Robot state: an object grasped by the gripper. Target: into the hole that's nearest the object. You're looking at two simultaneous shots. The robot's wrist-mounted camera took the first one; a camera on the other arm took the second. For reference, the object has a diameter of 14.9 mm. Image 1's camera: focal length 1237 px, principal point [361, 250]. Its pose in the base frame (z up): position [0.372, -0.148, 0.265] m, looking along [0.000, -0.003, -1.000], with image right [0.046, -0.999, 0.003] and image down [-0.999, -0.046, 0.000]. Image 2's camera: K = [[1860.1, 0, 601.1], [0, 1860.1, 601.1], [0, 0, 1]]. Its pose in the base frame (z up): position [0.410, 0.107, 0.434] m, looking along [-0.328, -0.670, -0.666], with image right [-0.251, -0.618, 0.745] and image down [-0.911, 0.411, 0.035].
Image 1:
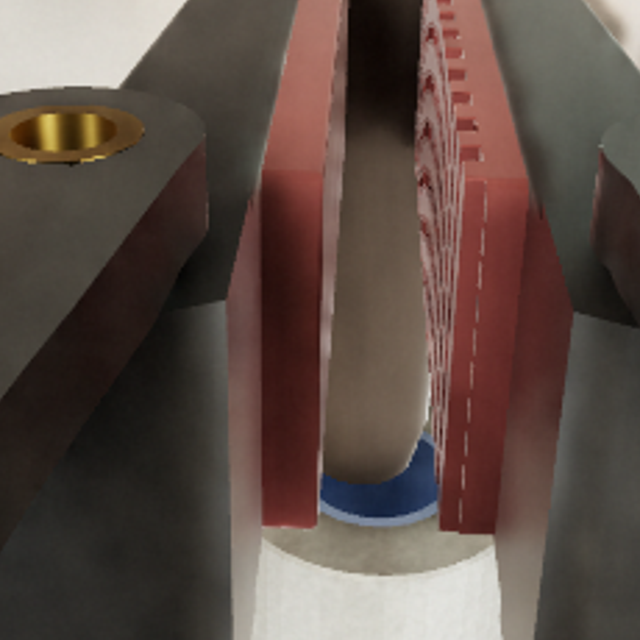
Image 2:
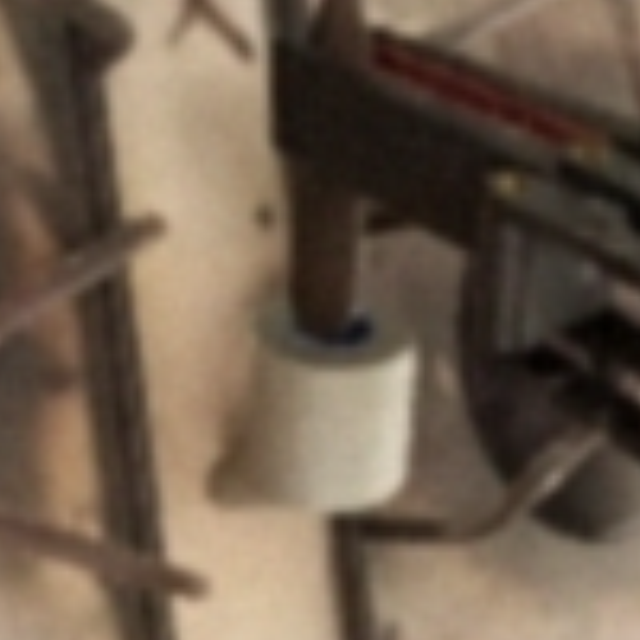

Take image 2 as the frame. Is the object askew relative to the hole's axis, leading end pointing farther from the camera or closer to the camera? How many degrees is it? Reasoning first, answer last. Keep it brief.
If it were straight, the object would be seen about 60° from end-on
It's seen about 60° from end-on
Its rear end leans 60 - 60 = 0°
Answer: 0°
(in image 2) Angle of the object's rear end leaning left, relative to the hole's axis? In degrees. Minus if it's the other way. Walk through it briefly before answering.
Leading end at [321, 326]
50 mm back along its center line: [335, 108]
If it were straight, that would be at [332, 107]
The difference has a component of 2.8 px right
At about 5.08 px/mm, that's 2.8 / 5.08 = 0.6 mm
Its rear end leans asin(0.6 / 50) = 1° that way, so its leading end points left
Answer: -1
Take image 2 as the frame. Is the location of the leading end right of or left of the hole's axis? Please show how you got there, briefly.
Leading end at [321, 326], hole at [333, 327]
Gap along the axis ≈ 0.3 mm
Pushed straight in, it lands at [321, 327]
Its miss has a component of 12.3 px left
Scale that way ≈ 4.69 px/mm
Offset = 12.3 / 4.69 = 2.6 mm
Answer: left
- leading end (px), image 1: [360, 457]
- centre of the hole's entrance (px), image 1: [376, 470]
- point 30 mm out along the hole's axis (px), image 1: [390, 243]
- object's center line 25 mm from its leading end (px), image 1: [370, 274]
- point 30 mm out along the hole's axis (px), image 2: [340, 200]
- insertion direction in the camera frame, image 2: [-0.14, 0.78, 0.61]
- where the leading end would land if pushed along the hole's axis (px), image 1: [360, 459]
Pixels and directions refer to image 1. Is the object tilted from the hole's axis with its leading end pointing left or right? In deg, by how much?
0°
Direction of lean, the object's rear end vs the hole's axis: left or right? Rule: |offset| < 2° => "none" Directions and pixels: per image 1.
none
